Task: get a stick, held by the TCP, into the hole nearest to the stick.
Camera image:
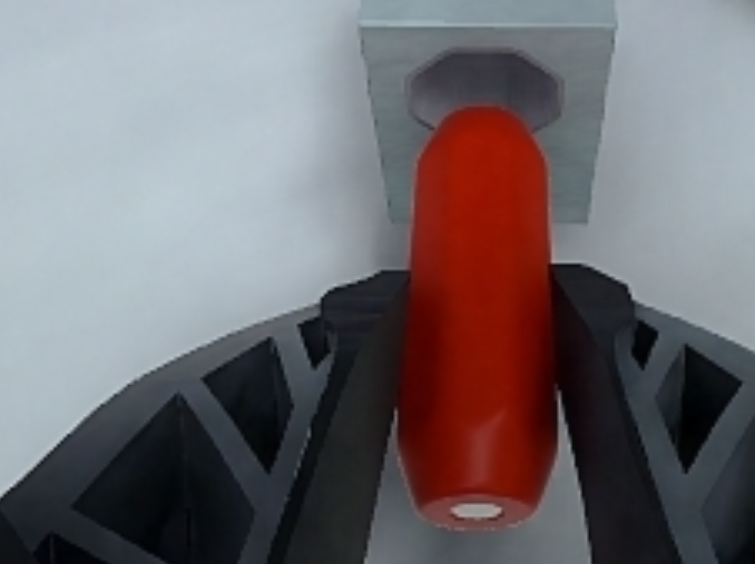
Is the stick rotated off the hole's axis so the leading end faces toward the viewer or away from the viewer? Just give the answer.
away
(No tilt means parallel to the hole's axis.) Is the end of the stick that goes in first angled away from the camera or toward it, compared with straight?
away
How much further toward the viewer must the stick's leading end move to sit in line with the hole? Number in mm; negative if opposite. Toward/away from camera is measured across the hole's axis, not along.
6
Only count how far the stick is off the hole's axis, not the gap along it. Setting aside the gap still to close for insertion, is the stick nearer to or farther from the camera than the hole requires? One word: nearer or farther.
farther
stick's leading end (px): (482, 131)
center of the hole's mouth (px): (484, 98)
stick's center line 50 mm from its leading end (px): (477, 493)
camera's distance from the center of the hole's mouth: 13.7 cm
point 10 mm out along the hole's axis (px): (483, 157)
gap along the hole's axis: 2 mm
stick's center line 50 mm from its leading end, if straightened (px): (473, 499)
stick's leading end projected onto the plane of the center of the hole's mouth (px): (482, 121)
